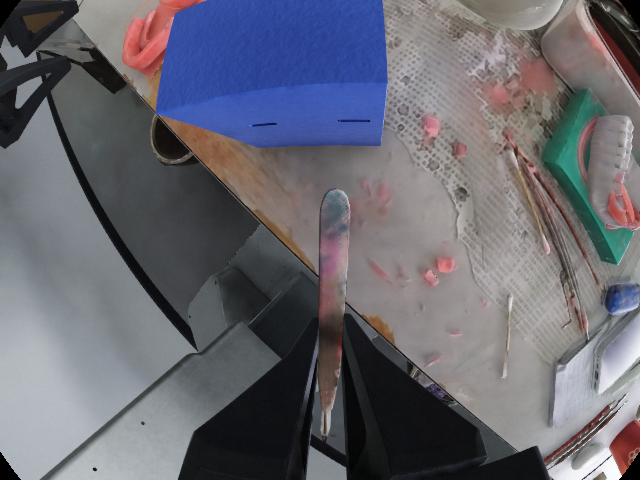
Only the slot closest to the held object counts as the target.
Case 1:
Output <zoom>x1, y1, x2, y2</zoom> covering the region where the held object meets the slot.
<zoom>200, 50, 470, 320</zoom>
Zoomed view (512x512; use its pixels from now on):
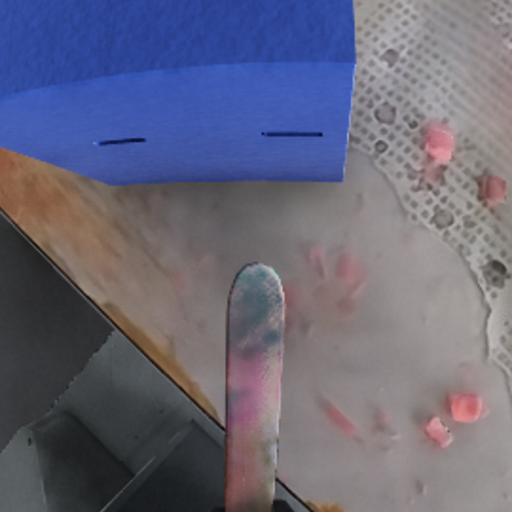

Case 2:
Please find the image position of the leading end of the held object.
(257, 261)

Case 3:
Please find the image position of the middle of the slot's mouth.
(292, 134)

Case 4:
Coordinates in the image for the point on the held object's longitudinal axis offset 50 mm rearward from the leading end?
(249, 495)

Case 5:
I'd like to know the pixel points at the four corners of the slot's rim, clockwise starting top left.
(260, 132), (322, 132), (323, 136), (263, 136)

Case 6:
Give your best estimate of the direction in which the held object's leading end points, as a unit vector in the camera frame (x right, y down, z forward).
[0.03, -0.99, -0.14]

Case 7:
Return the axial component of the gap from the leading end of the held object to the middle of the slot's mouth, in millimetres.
27.5 mm

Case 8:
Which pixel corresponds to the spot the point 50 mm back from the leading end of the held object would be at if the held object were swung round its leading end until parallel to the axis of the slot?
(249, 491)

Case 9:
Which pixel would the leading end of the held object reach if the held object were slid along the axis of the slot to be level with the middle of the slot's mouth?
(260, 131)

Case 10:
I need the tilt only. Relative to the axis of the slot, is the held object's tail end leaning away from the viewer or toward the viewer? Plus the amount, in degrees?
Toward, 2.2 degrees
